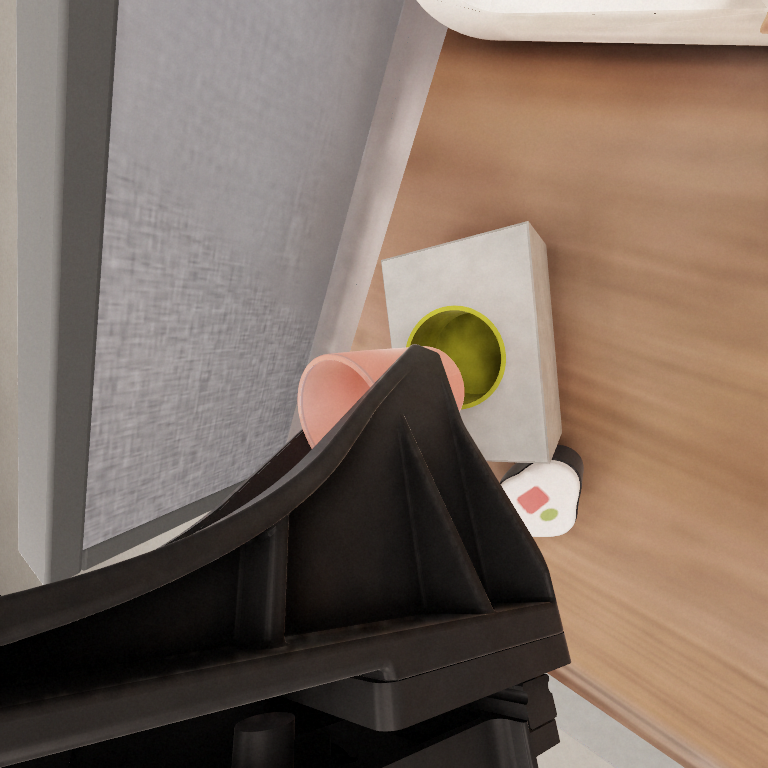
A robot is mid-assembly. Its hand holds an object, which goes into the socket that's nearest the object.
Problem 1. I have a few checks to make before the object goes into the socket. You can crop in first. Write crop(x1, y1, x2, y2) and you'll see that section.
crop(330, 270, 580, 520)
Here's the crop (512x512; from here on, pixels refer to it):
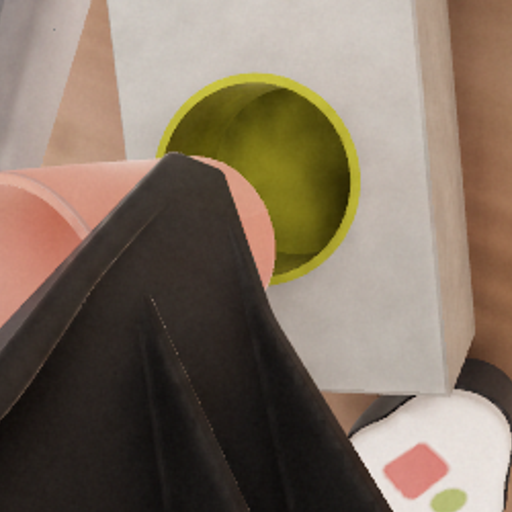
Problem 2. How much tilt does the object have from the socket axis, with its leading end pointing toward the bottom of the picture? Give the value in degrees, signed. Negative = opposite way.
-2
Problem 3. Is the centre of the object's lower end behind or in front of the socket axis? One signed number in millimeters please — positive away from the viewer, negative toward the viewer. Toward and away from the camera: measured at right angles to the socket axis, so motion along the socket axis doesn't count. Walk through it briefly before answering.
Leading end at (208, 236), socket at (249, 182)
Gap along the axis ≈ 6.7 mm
Pushed straight in, it lands at (220, 232)
Its miss has a component of 42.2 px away from the viewer
Scale that way ≈ 4.55 px/mm
Offset = 42.2 / 4.55 = 9.3 mm
Answer: +9.3
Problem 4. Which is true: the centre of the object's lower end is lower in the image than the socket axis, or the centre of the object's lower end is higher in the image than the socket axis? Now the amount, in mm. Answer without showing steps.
lower, 8.1 mm
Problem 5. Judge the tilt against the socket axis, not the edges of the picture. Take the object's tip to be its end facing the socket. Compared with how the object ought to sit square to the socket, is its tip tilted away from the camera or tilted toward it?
Toward it
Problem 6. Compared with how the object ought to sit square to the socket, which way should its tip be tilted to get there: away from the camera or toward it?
Away from the camera
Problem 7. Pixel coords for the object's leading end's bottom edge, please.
(233, 312)
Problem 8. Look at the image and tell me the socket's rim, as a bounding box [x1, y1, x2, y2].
[161, 82, 349, 277]
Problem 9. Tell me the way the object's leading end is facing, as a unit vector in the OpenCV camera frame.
[0.66, -0.23, 0.72]
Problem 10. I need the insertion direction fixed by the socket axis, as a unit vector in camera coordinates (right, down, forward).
[0.50, -0.14, 0.86]
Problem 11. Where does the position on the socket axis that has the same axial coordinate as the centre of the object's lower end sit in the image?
(238, 185)
